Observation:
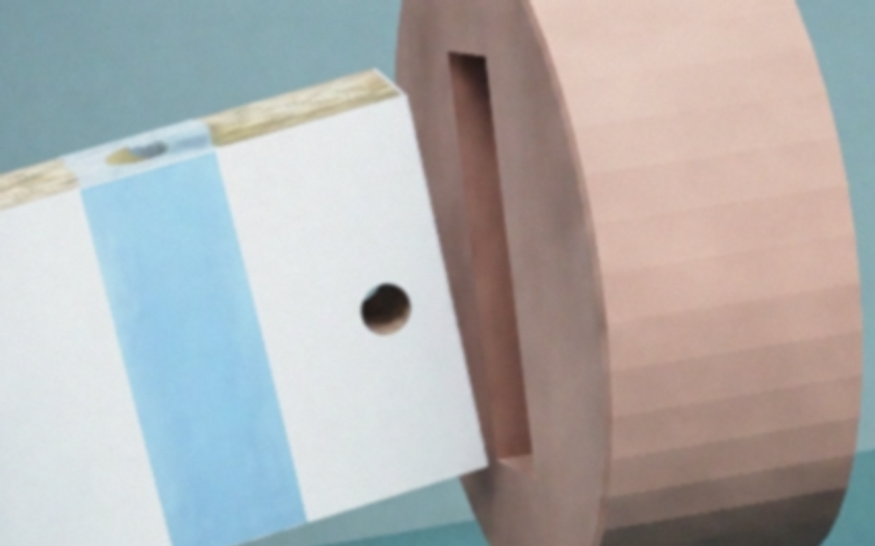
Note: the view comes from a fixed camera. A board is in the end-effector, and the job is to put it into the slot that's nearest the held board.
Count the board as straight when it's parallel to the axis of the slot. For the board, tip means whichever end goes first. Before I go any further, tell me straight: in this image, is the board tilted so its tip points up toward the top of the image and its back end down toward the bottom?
Yes
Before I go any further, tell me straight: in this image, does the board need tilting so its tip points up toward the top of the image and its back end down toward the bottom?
No
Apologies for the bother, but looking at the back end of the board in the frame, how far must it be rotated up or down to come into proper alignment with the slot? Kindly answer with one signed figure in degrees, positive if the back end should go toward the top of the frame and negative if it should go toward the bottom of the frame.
+8°
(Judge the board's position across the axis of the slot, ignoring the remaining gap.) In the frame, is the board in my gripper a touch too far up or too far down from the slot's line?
up
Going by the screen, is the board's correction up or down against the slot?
The correction is down on the screen.
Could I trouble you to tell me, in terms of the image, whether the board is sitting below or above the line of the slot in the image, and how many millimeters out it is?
Above, 1 mm
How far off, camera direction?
10 mm too far from the camera.
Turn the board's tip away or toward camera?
away
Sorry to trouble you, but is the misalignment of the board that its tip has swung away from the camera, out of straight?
No
